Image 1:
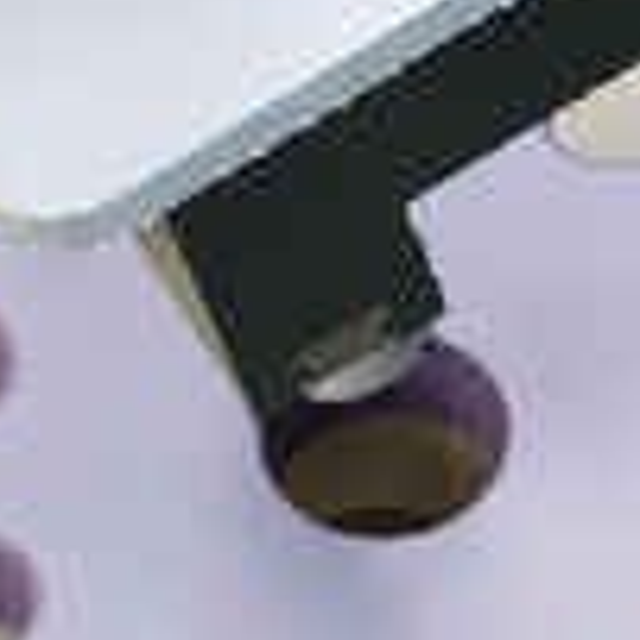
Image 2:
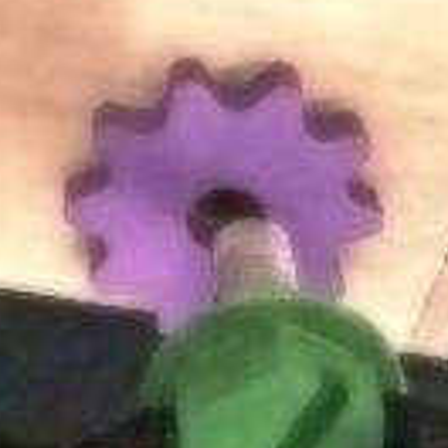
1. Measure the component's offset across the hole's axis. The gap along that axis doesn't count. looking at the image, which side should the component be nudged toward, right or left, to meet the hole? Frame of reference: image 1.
right
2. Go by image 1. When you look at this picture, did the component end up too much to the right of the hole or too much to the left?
left
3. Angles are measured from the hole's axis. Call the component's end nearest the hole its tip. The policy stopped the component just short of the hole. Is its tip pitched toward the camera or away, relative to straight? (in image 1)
Its tip is pitched away from the camera.
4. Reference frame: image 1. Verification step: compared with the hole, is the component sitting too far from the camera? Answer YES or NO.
YES
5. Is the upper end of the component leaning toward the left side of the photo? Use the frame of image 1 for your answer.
Yes
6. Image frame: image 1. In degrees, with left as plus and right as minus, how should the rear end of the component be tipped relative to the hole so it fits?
-8.0°
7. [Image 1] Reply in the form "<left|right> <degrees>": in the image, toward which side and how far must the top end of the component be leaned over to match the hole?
right 8.0
